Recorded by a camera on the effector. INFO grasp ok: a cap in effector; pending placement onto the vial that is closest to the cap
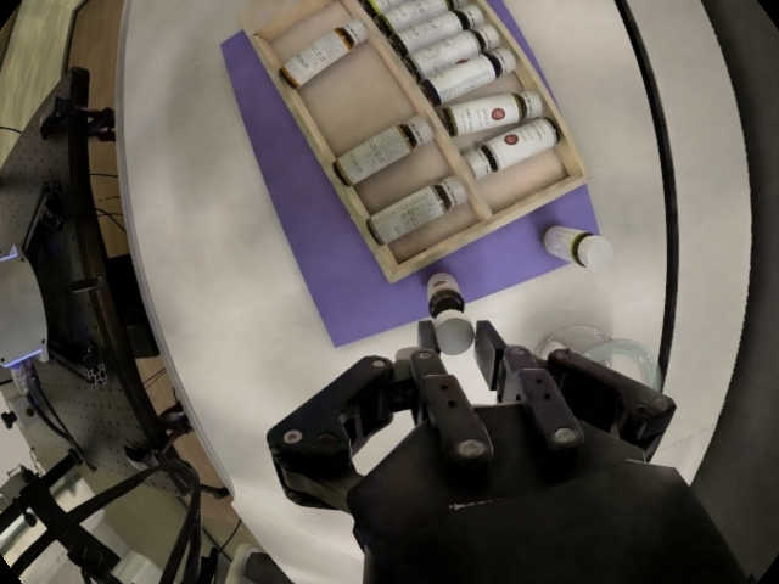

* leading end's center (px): (450, 327)
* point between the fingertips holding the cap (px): (451, 337)
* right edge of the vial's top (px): (462, 308)
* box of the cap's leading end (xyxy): [431, 309, 469, 344]
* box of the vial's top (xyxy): [433, 297, 462, 325]
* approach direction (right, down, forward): [0.10, -0.26, 0.96]
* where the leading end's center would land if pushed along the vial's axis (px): (447, 311)
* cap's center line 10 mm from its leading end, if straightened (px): (452, 334)

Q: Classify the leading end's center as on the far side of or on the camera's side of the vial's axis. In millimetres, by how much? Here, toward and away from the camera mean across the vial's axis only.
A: camera's side, 0.2 mm
